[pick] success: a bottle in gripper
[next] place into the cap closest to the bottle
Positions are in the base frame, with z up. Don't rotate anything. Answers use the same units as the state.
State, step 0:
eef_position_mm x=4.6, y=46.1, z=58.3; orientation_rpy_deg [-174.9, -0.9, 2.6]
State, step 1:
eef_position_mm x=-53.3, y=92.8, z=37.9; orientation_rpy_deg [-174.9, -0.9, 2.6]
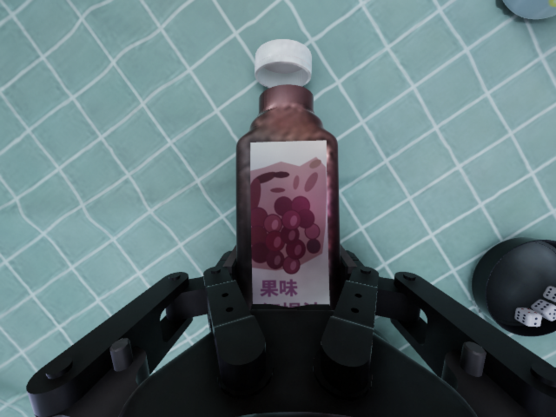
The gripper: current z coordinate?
37.9

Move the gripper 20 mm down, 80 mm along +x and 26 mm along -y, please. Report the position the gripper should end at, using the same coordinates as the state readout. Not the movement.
x=26.7, y=66.8, z=17.9
